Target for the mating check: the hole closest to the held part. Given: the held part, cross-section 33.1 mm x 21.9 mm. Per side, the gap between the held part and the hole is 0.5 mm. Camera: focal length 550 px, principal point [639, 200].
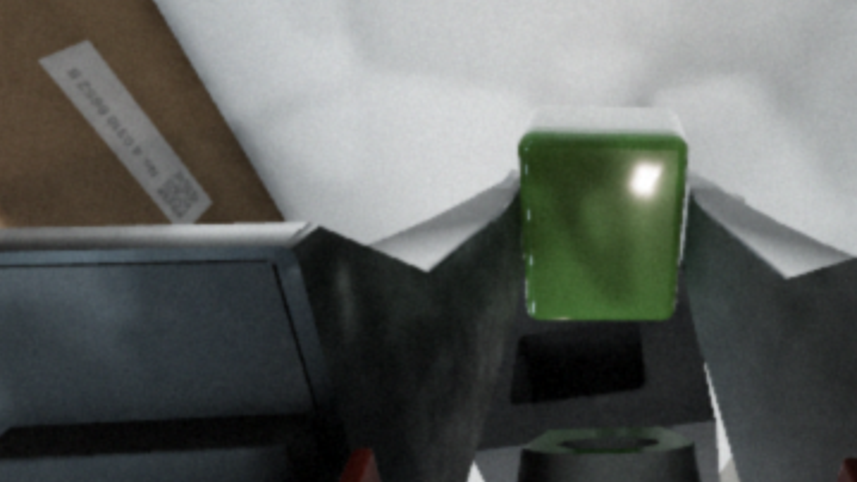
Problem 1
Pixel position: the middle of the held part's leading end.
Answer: [602, 296]
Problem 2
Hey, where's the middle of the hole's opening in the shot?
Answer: [578, 360]
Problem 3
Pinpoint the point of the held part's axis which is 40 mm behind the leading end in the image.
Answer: [604, 138]
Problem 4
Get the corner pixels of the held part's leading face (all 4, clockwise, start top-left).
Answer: [539, 271], [664, 272], [672, 324], [528, 324]
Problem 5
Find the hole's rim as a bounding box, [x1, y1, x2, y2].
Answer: [508, 319, 645, 406]
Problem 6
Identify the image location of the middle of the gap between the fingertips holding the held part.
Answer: [603, 209]
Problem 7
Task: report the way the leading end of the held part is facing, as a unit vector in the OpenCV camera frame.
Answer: [-0.04, 0.90, 0.43]
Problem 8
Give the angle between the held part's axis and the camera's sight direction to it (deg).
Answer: 54°
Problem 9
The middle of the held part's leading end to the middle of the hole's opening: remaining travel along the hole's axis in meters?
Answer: 0.022 m
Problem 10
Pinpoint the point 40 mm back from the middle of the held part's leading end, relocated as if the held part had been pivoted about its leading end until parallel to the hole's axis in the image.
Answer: [571, 151]
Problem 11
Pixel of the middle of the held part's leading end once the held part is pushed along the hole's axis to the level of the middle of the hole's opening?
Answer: [614, 355]
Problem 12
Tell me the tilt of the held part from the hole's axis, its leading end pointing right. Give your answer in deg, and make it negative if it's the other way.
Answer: -11
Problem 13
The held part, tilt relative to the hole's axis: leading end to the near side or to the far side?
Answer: near side
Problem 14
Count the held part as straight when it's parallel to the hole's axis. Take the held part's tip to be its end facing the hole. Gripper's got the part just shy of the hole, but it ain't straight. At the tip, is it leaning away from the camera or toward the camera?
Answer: Toward
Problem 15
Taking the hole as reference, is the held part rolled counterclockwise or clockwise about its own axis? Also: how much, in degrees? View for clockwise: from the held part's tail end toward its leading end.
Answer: clockwise, 1°
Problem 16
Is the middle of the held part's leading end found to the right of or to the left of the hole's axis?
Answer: right
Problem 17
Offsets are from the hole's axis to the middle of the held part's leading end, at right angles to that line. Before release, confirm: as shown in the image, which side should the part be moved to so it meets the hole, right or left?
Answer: Left
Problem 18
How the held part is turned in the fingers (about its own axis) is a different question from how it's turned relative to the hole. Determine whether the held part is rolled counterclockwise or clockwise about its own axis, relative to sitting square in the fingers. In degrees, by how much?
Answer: clockwise, 1°
